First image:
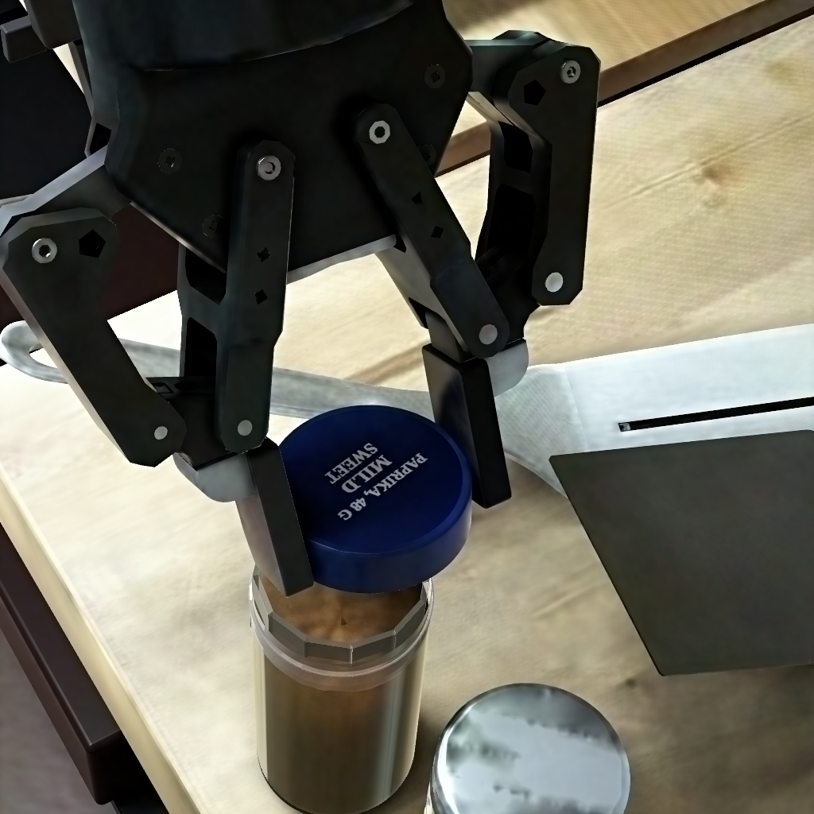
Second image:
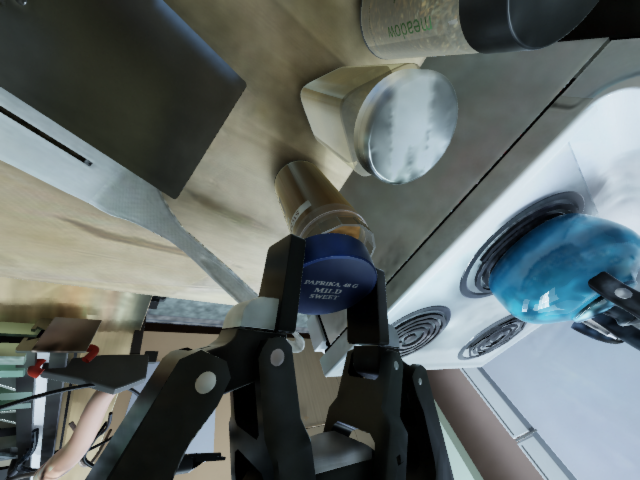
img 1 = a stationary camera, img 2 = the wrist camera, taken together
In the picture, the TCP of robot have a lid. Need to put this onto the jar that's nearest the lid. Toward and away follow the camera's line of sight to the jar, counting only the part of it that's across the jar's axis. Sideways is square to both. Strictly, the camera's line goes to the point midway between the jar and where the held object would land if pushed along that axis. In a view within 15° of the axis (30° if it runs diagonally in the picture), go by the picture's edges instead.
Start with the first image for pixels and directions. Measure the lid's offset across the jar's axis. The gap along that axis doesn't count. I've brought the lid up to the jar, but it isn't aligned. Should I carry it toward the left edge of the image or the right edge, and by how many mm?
The left edge, 5.4 mm
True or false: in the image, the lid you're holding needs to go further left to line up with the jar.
True
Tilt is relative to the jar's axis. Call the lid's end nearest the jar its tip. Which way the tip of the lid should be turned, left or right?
It should be turned to the left.
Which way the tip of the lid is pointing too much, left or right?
It points too much to the right.
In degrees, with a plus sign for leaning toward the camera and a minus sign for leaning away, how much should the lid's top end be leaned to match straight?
+9°
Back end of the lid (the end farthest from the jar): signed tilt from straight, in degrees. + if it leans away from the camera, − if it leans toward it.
9°
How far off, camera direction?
11.4 mm too far from the camera.
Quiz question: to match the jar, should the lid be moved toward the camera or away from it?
Toward it
